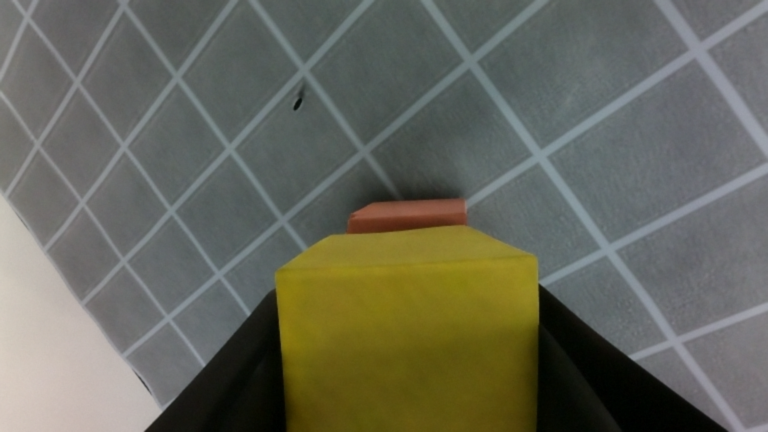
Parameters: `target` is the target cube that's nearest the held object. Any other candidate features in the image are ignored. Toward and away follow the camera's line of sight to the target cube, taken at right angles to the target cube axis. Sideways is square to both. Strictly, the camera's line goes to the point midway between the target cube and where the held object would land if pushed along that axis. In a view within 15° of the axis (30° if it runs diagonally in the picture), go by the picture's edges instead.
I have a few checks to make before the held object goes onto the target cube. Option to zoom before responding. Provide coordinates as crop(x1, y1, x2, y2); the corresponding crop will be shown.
crop(240, 82, 590, 432)
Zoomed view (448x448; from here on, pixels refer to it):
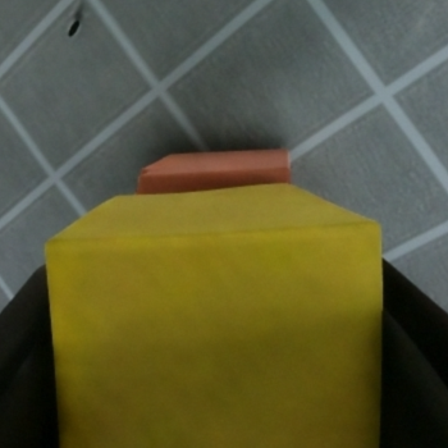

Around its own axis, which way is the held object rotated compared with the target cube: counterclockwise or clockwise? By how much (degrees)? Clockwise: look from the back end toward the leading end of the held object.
clockwise, 2°

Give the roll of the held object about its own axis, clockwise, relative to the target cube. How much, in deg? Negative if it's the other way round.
2

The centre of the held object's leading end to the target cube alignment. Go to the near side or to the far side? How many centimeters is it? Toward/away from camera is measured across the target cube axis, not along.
near side, 0.17 cm

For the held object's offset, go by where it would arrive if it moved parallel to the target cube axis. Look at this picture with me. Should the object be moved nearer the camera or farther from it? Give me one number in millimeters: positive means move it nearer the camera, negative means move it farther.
+1.7 mm

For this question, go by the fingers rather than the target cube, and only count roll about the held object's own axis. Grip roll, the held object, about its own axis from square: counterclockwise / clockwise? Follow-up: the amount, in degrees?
clockwise, 1°

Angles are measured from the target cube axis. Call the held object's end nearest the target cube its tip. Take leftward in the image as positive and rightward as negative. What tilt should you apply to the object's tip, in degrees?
-9°

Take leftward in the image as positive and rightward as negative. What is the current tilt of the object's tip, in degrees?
9°

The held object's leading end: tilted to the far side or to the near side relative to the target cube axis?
far side

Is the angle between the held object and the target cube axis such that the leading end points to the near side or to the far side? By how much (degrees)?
far side, 12°

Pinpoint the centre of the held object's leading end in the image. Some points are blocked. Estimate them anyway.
(204, 275)

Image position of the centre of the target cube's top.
(208, 252)

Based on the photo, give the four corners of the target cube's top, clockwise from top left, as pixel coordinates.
(121, 176), (290, 166), (299, 331), (140, 322)

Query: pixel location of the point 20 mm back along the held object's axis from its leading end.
(207, 324)

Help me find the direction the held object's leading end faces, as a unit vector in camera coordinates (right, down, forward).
[0.04, -0.06, 1.00]

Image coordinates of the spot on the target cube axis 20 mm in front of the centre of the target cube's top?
(184, 301)

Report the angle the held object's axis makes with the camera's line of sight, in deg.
19°

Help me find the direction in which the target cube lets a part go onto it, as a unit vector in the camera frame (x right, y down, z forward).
[0.25, -0.19, 0.95]

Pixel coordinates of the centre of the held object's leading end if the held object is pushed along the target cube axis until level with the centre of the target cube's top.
(210, 261)

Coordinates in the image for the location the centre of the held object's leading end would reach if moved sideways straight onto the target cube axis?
(201, 265)
